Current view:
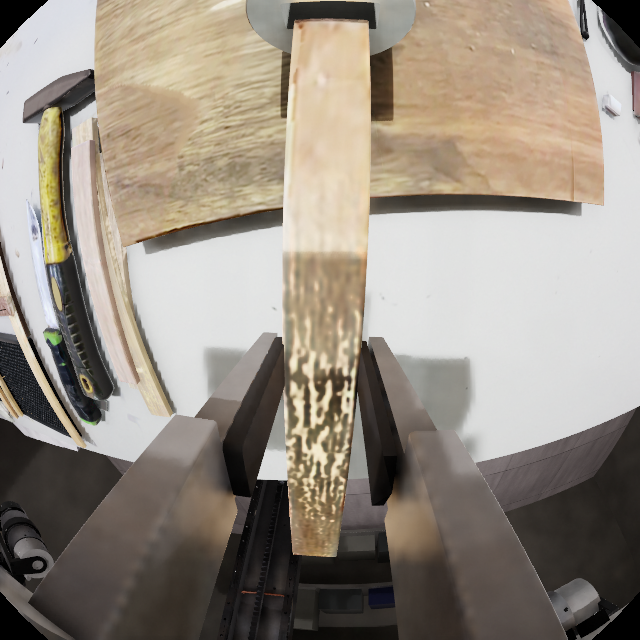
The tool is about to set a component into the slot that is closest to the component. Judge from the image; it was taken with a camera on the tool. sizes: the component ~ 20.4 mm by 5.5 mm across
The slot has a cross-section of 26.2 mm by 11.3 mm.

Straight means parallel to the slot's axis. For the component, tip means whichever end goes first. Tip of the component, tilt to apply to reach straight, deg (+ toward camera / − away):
-6°
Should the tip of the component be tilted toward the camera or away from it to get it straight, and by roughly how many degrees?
Away from the camera, 6°
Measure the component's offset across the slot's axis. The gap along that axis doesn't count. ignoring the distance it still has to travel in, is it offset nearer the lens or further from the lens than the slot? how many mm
further from the lens, 4 mm
